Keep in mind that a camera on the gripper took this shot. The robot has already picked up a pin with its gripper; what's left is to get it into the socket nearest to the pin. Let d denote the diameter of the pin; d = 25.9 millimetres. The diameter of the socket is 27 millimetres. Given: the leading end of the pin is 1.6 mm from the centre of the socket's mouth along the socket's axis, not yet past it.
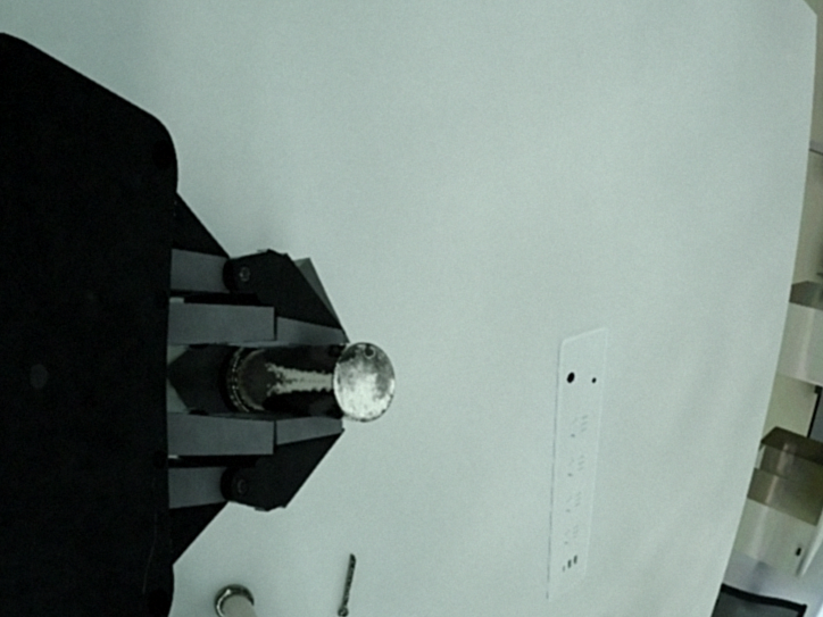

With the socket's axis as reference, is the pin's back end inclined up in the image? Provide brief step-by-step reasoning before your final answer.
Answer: Leading end at (257, 379)
50 mm back along its center line: (334, 381)
If it were straight, that would be at (343, 392)
The difference has a component of 9.4 px up in the image
At about 3.74 px/mm, that's 9.4 / 3.74 = 2.5 mm
Its back end leans asin(2.5 / 50) = 3° that way, so its leading end points down in the image
Answer: yes
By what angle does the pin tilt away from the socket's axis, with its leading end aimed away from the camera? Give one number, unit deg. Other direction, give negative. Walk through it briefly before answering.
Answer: If it were straight, the pin would be seen about 28° from end-on
It's seen about 25° from end-on
Its back end leans 28 - 25 = 3° towards the camera, so its leading end points away from the camera
Answer: 3
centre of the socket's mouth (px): (252, 379)
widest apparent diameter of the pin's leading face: 76 px
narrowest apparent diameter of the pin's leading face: 65 px
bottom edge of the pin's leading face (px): (253, 417)
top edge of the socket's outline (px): (258, 340)
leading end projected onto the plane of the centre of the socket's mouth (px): (255, 379)
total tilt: 5 degrees
